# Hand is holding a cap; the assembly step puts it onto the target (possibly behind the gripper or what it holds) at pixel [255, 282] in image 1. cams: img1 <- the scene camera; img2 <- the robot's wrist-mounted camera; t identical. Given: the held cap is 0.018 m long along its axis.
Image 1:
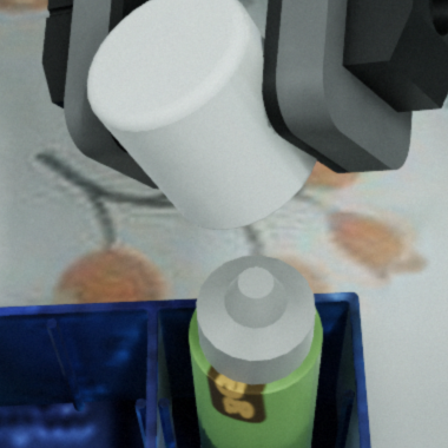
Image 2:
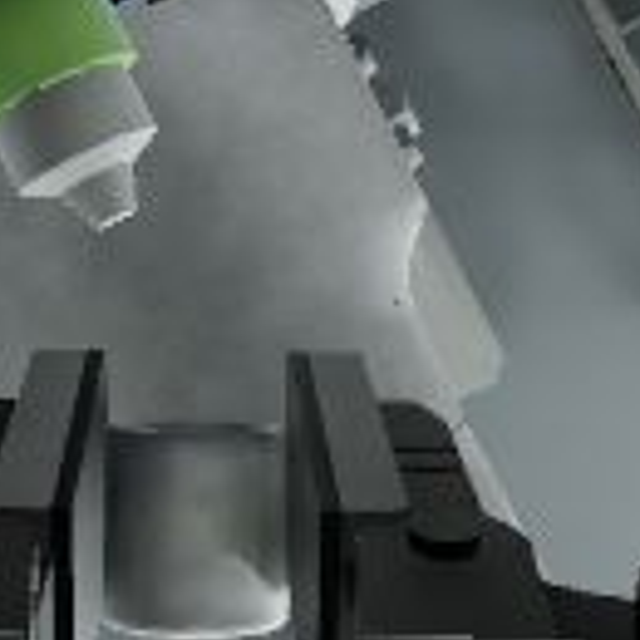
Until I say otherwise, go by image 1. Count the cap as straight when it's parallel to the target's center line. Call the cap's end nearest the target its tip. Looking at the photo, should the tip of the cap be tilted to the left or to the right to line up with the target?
To the left.
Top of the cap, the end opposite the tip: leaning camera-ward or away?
Away
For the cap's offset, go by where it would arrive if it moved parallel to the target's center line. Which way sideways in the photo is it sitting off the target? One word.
left
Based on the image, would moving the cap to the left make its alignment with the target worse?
Yes
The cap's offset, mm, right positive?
-1.1 mm
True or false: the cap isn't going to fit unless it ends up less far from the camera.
True
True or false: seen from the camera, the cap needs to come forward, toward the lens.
True
